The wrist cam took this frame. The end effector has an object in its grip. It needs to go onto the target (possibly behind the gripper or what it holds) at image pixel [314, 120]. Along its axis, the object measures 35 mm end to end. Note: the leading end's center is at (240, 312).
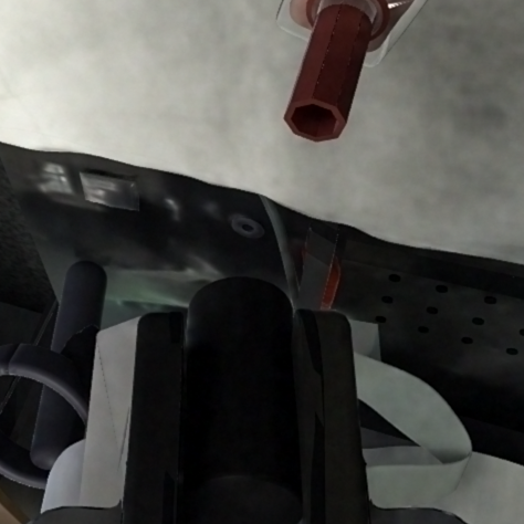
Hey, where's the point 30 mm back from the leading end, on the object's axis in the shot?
(240, 478)
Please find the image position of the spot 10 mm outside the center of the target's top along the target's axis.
(302, 158)
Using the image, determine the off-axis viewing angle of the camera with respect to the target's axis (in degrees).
49 degrees
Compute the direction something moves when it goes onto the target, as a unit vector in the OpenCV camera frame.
[0.32, -0.83, 0.46]
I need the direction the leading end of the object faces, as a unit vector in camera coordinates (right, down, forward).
[0.08, -0.69, 0.72]
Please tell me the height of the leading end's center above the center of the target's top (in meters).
0.0505 m
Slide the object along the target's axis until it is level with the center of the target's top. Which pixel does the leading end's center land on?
(311, 86)
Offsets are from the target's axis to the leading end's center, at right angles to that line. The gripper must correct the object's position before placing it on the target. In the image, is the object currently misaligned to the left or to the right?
To the left
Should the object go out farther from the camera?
Yes
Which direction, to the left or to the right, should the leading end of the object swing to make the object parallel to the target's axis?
right
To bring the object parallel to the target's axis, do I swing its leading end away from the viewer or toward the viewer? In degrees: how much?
toward, 18 degrees
